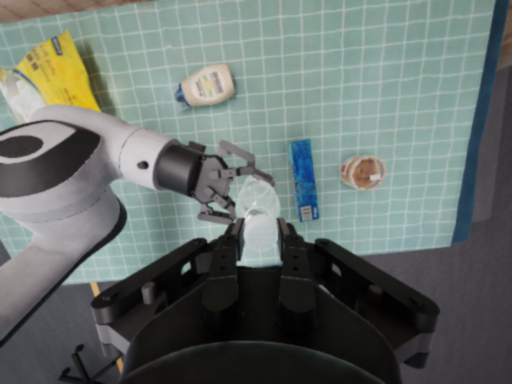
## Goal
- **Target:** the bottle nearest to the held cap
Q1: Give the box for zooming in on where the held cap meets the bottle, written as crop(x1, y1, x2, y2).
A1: crop(190, 180, 290, 280)
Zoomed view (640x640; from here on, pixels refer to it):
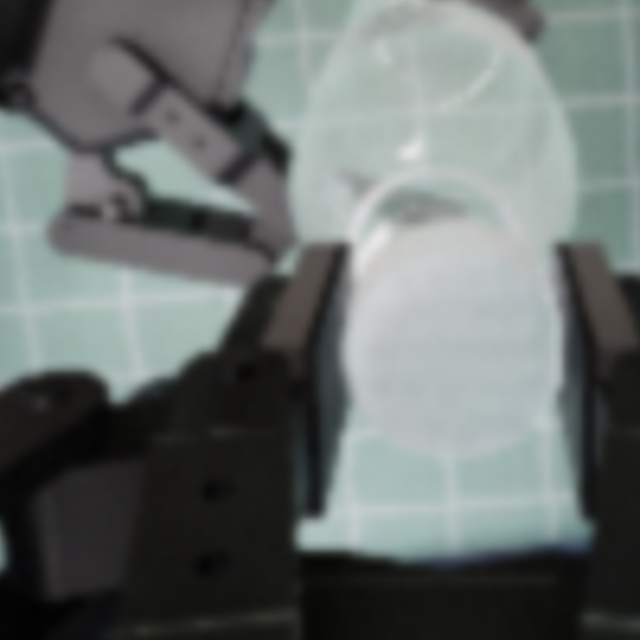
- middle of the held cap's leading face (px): [452, 316]
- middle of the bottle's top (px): [435, 282]
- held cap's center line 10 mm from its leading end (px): [452, 348]
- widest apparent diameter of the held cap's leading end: 210 px
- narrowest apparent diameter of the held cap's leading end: 193 px
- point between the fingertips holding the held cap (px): [454, 321]
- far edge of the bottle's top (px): [436, 357]
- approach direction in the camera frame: [0.01, -0.22, 0.97]
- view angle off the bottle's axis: 24°
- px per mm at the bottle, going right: 6.2
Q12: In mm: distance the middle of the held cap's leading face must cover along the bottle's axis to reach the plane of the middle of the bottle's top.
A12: Unclear from this far: about 4 to 23 mm. A closer look would settle it.
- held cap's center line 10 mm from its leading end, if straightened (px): [453, 349]
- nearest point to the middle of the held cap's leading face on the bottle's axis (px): [435, 329]
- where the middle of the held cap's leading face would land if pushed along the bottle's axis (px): [450, 270]
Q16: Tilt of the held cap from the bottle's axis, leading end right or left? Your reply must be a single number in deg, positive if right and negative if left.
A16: 1
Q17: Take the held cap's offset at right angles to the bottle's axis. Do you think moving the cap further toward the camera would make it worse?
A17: Yes
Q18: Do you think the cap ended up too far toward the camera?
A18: Yes
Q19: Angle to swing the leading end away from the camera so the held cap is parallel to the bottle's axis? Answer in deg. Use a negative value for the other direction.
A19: 0
